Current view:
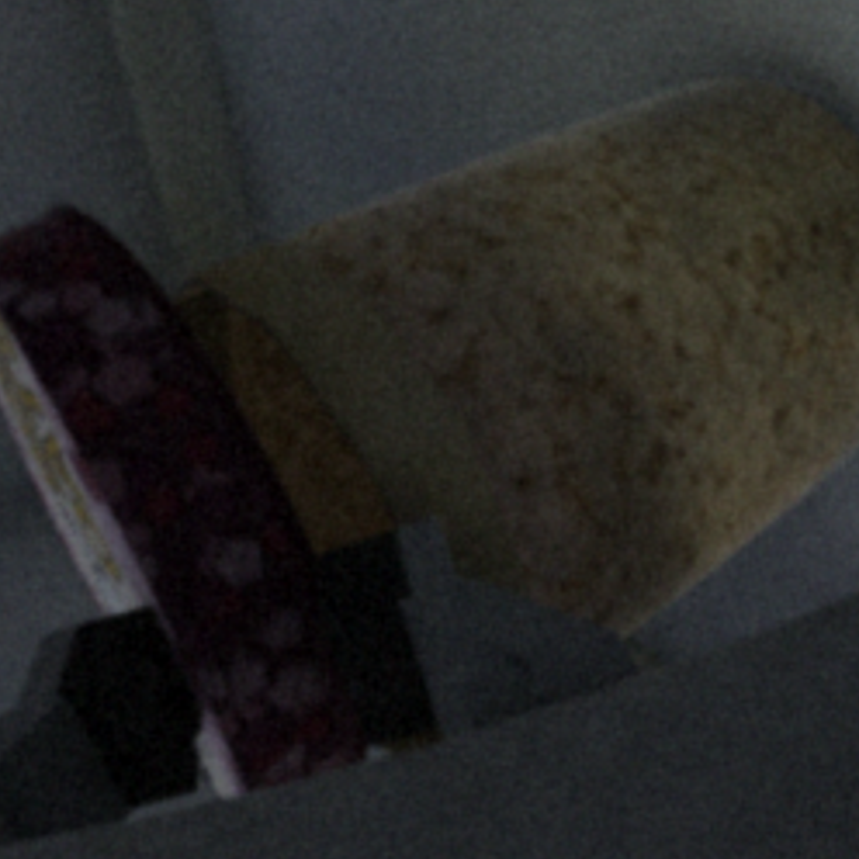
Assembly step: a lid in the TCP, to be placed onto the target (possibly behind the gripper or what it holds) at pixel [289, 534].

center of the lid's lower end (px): (189, 500)
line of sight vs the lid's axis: 78°
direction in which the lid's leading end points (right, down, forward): [0.86, -0.45, 0.26]
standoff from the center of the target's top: 14.1 mm
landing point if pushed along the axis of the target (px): (263, 462)
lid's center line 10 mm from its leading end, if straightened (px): (134, 527)
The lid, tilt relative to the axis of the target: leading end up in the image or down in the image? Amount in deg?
1° up
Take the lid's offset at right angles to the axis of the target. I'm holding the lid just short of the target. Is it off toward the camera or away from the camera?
It's off toward the camera.
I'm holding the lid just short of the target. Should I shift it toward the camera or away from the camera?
I should shift it away from the camera.
